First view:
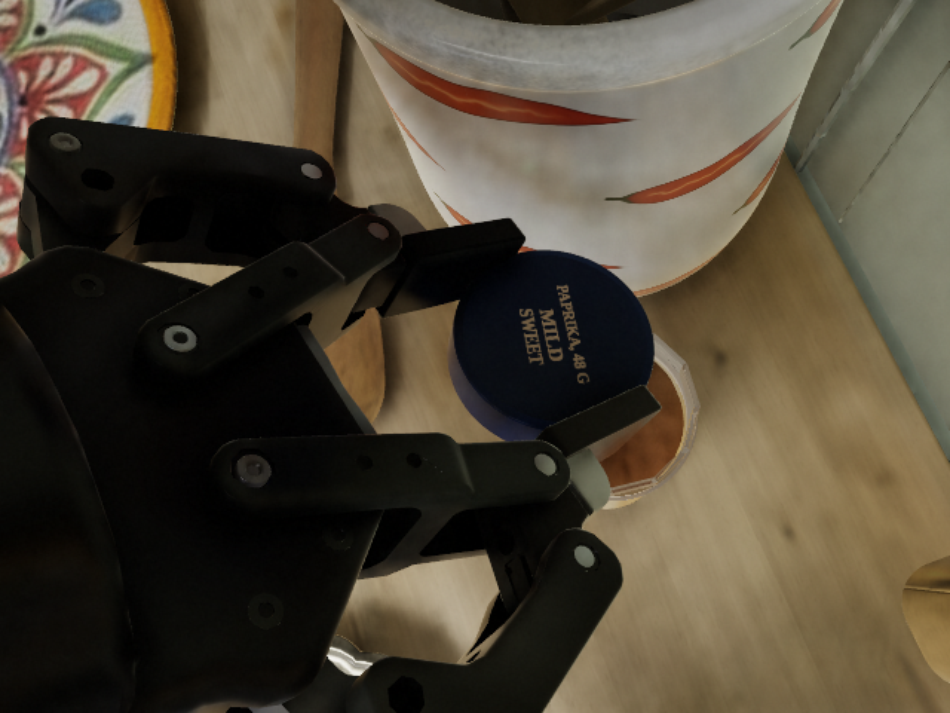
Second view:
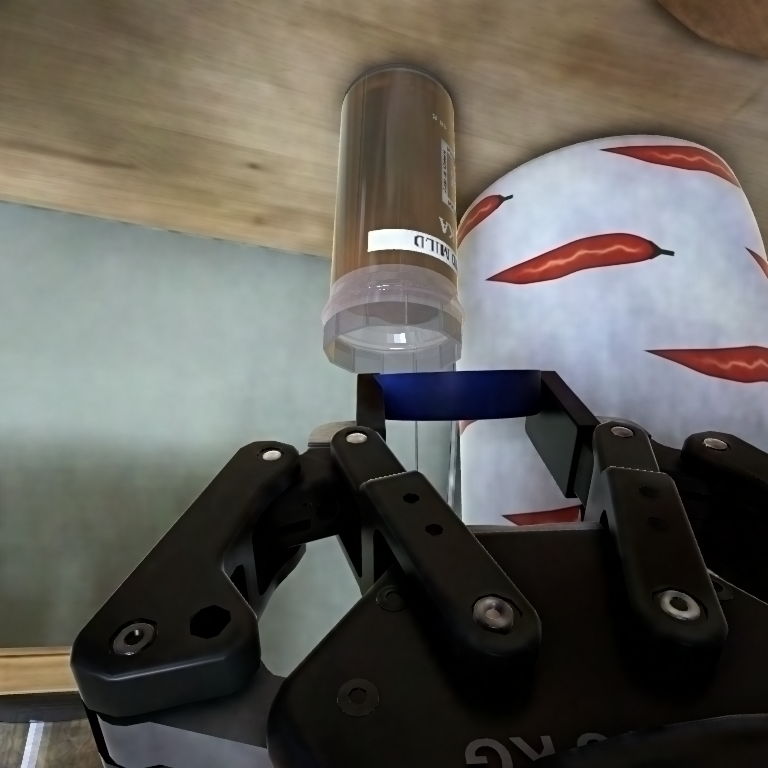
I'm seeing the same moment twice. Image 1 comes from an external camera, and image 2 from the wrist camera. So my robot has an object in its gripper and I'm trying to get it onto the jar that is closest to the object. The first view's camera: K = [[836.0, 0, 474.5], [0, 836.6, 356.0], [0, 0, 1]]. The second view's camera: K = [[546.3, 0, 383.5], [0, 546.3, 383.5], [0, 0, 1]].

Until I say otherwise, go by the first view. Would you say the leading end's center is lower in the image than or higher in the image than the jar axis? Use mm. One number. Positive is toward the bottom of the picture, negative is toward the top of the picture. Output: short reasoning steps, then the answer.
Leading end at (544, 358), jar at (611, 405)
Gap along the axis ≈ 8.7 mm
Pushed straight on, it lands at (547, 366)
Its miss has a component of 41.3 px toward the top of the picture
Scale that way ≈ 3.76 px/mm
Offset = 41.3 / 3.76 = 11.0 mm
Answer: -11.0

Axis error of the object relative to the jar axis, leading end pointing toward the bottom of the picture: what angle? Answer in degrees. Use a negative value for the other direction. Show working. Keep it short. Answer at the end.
Leading end at (544, 358)
10 mm back along its center line: (552, 339)
If it were straight, that would be at (542, 349)
The difference has a component of 9.5 px toward the top of the picture
At about 3.99 px/mm, that's 9.5 / 3.99 = 2.4 mm
Its rear end leans asin(2.4 / 10) = 14° that way, so its leading end points toward the bottom of the picture
Answer: +14
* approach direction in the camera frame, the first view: [0.15, 0.23, 0.96]
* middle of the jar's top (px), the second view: (392, 353)
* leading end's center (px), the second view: (454, 372)
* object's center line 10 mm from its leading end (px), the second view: (455, 405)
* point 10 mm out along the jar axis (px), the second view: (392, 383)
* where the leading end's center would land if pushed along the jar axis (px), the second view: (453, 346)
